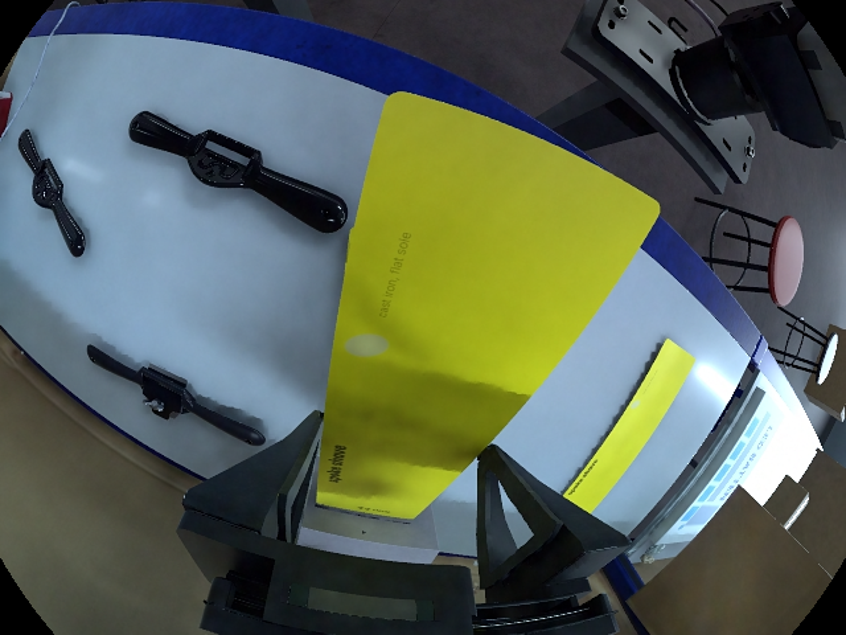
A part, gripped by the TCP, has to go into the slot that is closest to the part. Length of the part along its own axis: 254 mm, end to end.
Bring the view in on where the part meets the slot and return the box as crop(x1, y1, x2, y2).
crop(240, 200, 630, 590)
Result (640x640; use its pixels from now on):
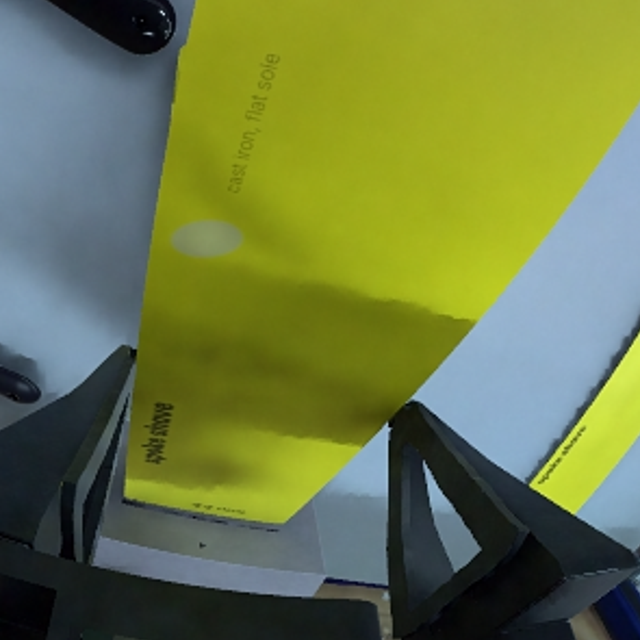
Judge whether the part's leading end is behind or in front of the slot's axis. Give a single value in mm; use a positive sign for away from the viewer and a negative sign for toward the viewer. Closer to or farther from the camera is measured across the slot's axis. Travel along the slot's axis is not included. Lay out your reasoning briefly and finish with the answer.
Leading end at (204, 512), slot at (202, 518)
Gap along the axis ≈ 3.7 mm
Pushed straight in, it lands at (202, 517)
Its miss has a component of 0.7 px away from the viewer
Scale that way ≈ 1.53 px/mm
Offset = 0.7 / 1.53 = 0.5 mm
Answer: +0.5
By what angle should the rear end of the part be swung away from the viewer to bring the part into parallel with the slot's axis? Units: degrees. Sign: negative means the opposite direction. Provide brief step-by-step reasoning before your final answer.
If it were straight, the part would be seen about 42° from end-on
It's seen about 17° from end-on
Its rear end leans 42 - 17 = 25° toward the viewer, so its leading end points away from the viewer
Answer: +25
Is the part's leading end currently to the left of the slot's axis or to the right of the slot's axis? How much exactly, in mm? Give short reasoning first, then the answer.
Leading end at (204, 512), slot at (202, 518)
Gap along the axis ≈ 3.7 mm
Pushed straight in, it lands at (202, 517)
Its miss has a component of 0.5 px to the left
Scale that way ≈ 2.15 px/mm
Offset = 0.5 / 2.15 = 0.2 mm
Answer: Left, 0.2 mm
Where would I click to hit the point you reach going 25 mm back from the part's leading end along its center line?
(213, 498)
